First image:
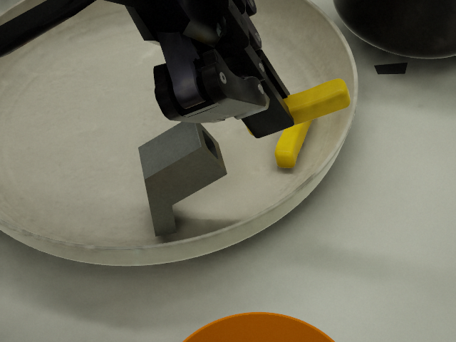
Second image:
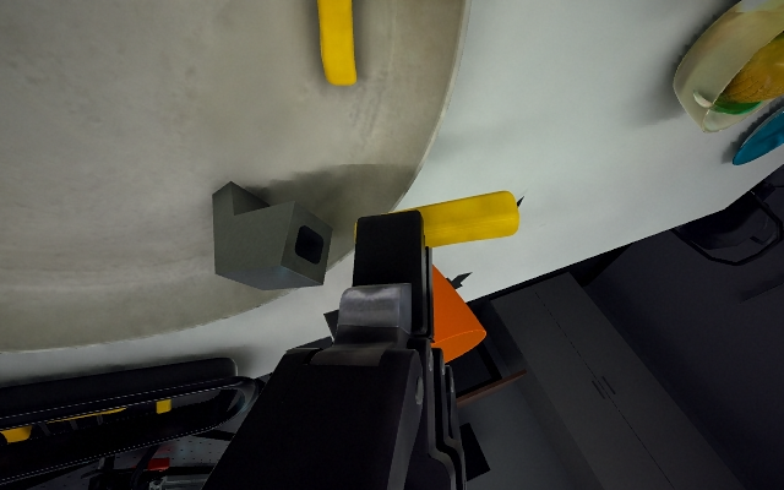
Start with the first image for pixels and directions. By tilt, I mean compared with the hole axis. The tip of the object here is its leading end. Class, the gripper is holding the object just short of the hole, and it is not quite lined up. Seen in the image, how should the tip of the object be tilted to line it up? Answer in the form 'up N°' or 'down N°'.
down 12°
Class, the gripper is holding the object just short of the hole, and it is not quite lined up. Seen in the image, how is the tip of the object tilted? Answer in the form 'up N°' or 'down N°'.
up 12°
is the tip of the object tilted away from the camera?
yes
